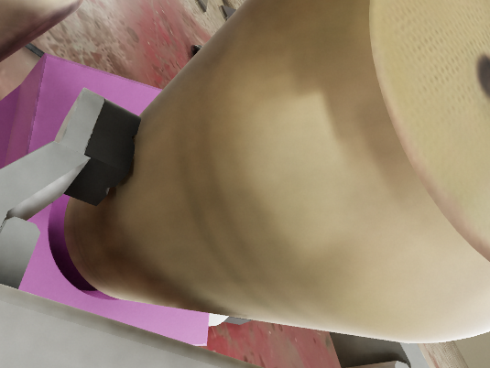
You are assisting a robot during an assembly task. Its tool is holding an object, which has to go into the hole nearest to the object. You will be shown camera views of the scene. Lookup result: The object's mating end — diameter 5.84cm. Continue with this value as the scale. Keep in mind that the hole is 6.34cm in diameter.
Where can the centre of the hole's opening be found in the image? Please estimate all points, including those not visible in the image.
[121, 225]

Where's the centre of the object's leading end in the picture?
[137, 225]

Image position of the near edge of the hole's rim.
[48, 223]

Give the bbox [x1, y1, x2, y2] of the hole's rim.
[48, 155, 183, 299]

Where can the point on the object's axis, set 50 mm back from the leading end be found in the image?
[199, 202]

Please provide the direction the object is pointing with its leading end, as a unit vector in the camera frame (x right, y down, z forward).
[-0.48, 0.28, 0.83]

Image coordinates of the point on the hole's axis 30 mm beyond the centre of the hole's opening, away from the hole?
[152, 226]

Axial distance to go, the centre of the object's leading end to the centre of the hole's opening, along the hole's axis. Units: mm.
24 mm

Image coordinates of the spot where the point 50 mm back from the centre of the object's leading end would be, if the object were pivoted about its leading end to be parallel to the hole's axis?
[209, 227]

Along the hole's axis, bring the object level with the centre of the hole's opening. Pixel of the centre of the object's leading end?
[114, 224]

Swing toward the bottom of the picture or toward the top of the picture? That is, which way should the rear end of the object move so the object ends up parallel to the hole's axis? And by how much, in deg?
down, 8°

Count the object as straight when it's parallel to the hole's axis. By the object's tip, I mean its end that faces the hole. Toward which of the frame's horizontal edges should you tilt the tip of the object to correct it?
Toward the top edge

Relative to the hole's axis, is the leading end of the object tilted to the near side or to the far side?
far side

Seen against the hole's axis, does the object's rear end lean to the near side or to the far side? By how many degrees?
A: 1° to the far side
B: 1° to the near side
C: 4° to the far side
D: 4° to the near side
D

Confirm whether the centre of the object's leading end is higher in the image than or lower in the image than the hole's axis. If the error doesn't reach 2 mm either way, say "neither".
neither

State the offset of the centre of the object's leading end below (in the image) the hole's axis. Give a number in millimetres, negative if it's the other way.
0

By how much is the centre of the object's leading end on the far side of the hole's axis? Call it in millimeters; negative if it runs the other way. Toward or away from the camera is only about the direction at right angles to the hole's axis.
-4
